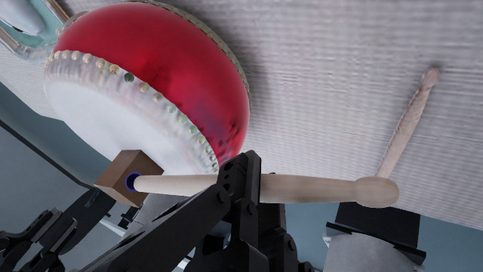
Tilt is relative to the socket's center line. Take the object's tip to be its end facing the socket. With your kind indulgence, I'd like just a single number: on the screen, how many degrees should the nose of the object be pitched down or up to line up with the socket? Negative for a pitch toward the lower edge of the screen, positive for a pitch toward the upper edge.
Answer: +2°

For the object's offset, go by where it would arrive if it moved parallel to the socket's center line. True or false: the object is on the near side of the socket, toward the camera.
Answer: True

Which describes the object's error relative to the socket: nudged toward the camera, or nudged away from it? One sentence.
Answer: It's nudged toward the camera.

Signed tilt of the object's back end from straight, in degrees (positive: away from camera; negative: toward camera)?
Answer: -8°

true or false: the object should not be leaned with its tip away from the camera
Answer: true

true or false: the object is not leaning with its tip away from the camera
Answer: false
